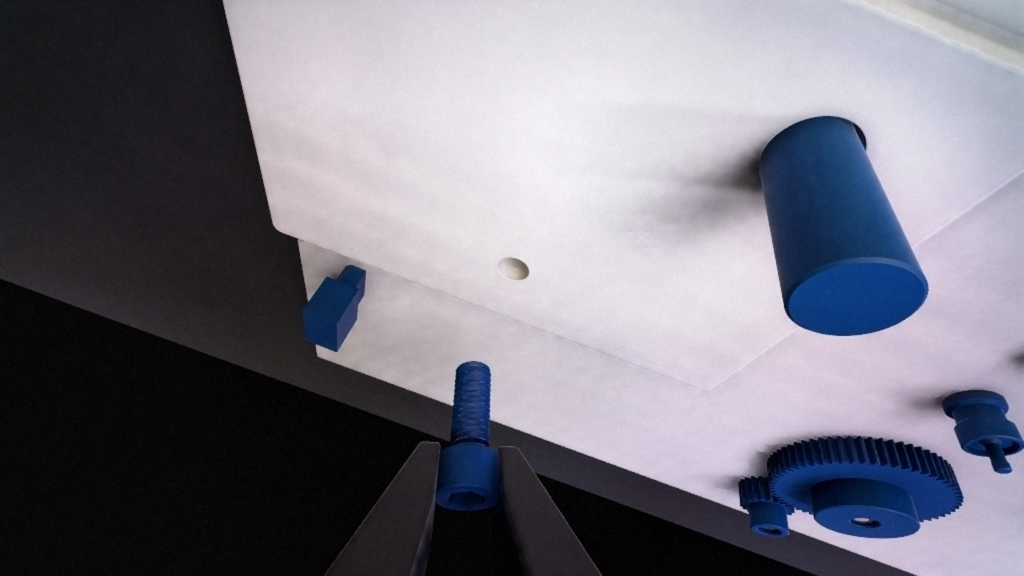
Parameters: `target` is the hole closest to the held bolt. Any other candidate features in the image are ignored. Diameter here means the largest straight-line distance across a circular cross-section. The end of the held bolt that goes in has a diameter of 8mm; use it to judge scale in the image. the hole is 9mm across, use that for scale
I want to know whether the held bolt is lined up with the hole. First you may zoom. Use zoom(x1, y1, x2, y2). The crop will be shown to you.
zoom(300, 170, 630, 500)
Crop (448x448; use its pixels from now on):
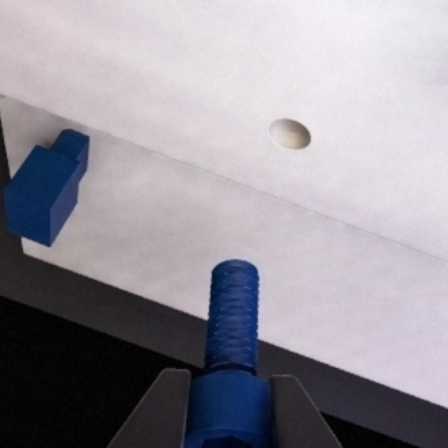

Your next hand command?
Tilt the held bolt's back end 14° left and 7° farther from the camera, pivoting on its leading end. Move the held bolt 1 mm right and 2 mm farther from the camera. Then push it straight in.
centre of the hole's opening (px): (289, 135)
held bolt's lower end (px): (235, 273)
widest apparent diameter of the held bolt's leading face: 48 px
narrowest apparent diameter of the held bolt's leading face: 27 px
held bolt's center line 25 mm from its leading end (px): (227, 422)
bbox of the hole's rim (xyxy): [268, 119, 310, 150]
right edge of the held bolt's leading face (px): (259, 276)
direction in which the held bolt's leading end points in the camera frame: [-0.02, -0.71, 0.70]
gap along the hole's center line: 35 mm
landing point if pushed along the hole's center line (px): (287, 128)
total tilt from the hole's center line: 16°
